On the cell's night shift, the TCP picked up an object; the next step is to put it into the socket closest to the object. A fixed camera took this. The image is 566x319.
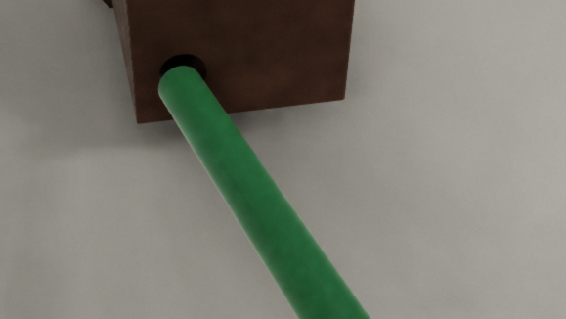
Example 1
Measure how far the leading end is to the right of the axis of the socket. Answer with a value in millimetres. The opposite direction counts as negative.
-1.1
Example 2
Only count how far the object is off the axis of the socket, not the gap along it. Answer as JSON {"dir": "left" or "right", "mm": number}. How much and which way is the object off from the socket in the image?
{"dir": "left", "mm": 1.1}
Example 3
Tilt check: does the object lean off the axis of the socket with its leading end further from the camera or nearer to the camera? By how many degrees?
3.7° further
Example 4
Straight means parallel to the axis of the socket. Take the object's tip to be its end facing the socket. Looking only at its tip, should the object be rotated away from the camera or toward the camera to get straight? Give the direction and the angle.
Toward the camera, 3.7°
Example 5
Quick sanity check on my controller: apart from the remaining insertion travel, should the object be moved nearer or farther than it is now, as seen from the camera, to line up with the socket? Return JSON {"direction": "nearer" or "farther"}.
{"direction": "farther"}
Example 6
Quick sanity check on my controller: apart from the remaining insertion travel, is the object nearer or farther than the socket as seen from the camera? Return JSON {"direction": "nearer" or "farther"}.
{"direction": "nearer"}
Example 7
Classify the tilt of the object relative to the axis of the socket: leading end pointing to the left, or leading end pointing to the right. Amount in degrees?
10.9° left
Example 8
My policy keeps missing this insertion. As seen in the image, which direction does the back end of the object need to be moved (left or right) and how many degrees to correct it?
Left, 10.9 degrees
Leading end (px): [179, 85]
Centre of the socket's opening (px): [183, 73]
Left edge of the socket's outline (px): [159, 79]
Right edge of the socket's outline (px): [206, 67]
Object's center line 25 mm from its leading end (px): [232, 164]
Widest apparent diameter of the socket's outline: 48 px
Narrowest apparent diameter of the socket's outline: 38 px
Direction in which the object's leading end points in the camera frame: [-0.39, -0.58, 0.71]
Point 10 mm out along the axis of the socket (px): [192, 107]
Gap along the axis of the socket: 8.1 mm
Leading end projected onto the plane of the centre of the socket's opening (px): [172, 59]
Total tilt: 11.5°
